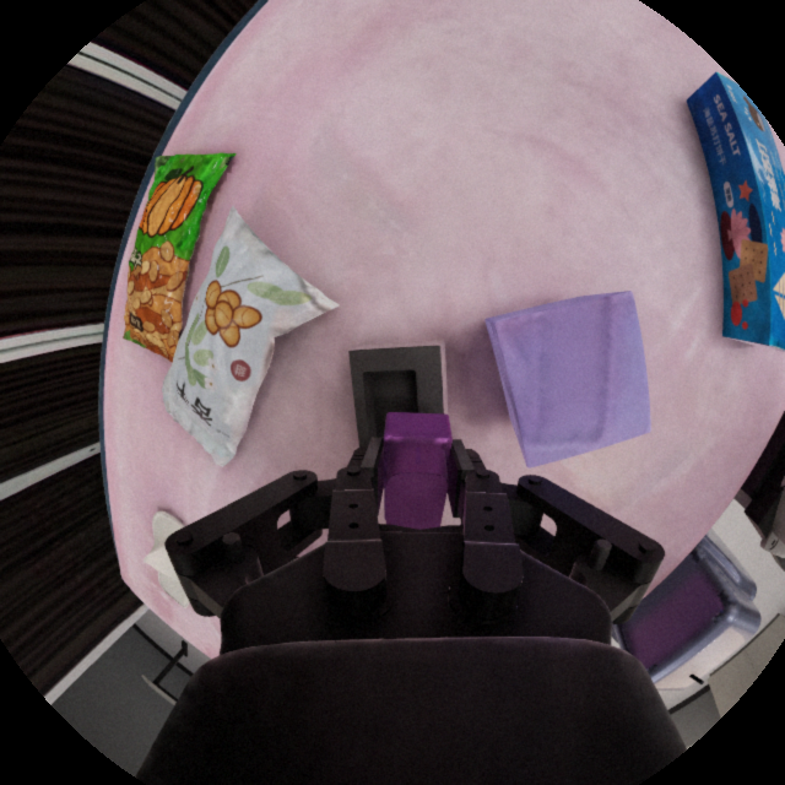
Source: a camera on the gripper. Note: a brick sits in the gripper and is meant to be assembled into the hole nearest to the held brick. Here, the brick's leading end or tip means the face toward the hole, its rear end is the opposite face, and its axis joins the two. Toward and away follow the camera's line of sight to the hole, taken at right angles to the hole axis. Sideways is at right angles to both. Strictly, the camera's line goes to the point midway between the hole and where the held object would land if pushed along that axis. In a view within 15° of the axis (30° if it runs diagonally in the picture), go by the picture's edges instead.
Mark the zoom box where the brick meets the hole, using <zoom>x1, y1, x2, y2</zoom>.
<zoom>300, 340, 560, 600</zoom>
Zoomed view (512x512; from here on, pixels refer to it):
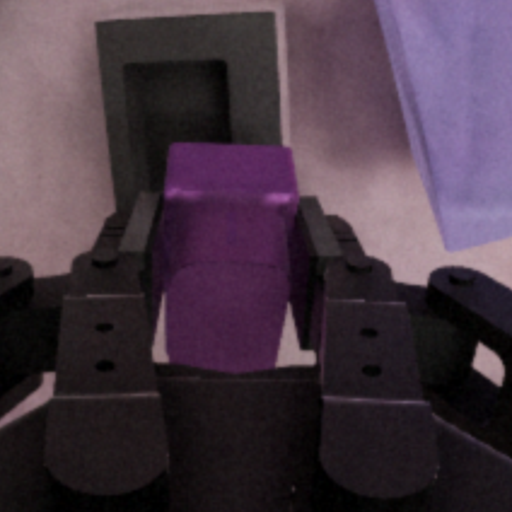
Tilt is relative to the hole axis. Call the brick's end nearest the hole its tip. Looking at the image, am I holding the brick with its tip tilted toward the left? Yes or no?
Yes
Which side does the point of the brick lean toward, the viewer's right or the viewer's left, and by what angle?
The viewer's left, 15°
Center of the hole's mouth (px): [181, 166]
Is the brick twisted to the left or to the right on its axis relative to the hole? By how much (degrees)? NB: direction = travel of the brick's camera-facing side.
8° right
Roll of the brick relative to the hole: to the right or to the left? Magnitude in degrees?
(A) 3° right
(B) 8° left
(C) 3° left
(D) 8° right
D
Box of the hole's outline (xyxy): [121, 58, 238, 262]
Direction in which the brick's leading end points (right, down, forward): [0.05, -0.52, 0.85]
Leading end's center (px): [224, 238]
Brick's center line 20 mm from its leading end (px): [224, 293]
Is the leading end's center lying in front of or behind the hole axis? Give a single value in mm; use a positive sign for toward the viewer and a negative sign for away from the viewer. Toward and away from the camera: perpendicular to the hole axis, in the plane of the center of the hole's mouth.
-4
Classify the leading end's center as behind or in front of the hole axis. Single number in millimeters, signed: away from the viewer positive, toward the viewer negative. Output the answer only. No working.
4
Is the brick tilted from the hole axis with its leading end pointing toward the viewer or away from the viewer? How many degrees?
12° toward
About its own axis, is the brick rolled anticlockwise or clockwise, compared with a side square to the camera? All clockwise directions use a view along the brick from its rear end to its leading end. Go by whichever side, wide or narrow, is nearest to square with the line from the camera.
Clockwise
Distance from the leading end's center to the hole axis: 21 mm
